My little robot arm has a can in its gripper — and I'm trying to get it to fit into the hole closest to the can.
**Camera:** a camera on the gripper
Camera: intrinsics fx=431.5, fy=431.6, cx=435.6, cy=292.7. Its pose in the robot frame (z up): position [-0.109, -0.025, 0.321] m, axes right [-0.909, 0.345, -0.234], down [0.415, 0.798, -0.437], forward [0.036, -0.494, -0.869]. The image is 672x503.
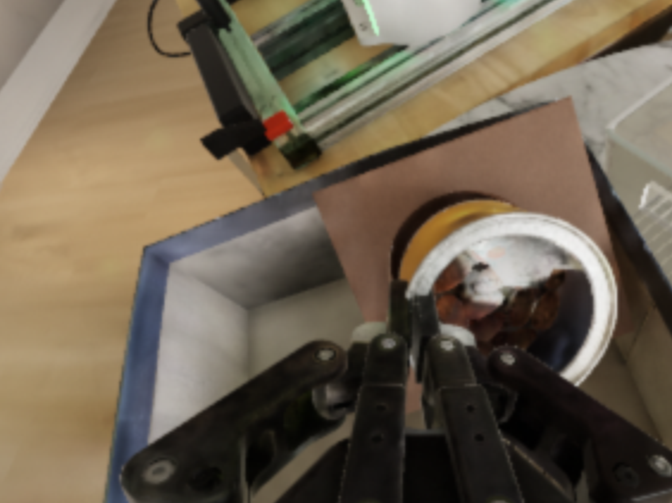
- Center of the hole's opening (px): (468, 271)
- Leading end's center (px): (479, 280)
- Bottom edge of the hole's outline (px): (467, 347)
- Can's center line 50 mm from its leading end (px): (507, 314)
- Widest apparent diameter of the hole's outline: 160 px
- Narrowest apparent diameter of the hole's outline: 155 px
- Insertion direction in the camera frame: [-0.06, -0.21, 0.98]
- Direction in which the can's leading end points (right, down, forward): [-0.14, -0.31, 0.94]
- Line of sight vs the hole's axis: 12°
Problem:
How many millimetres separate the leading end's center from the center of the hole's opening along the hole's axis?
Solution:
Unclear from nearly end-on: probably 0 to 22 mm. A look from the side would settle it.
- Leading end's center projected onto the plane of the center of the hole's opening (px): (477, 278)
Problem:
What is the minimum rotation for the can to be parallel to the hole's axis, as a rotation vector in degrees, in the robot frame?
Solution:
[8, 1, -1]
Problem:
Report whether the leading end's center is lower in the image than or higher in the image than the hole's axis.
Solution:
Lower
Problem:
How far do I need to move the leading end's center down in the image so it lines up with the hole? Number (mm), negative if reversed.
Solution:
-3.8
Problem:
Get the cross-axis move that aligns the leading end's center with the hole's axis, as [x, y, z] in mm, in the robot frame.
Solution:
[3.0, -4.2, 3.7]
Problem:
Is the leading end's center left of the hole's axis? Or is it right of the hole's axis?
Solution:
Right
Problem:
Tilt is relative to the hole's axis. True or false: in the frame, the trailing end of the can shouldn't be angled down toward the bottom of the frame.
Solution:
True
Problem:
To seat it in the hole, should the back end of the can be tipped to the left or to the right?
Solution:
left
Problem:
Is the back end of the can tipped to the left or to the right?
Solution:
right
